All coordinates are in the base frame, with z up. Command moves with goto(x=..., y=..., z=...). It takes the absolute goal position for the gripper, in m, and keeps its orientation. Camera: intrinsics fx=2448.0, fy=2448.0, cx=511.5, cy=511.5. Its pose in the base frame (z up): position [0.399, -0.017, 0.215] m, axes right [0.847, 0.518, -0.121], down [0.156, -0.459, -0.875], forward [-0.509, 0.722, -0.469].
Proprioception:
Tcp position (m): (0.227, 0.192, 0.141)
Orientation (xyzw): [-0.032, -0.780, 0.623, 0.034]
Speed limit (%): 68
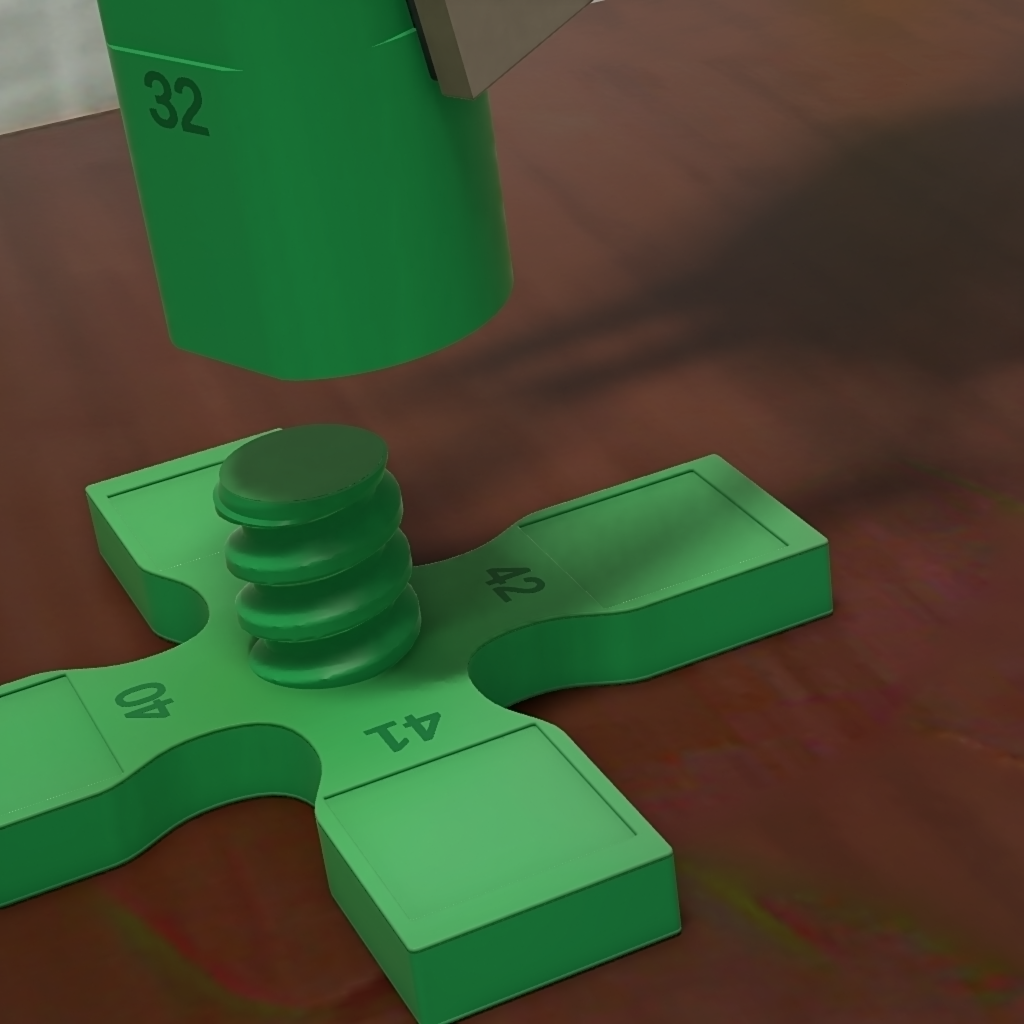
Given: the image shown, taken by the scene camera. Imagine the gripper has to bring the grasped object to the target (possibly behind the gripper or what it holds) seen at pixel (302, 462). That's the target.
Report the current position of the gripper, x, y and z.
(0.227, 0.192, 0.141)
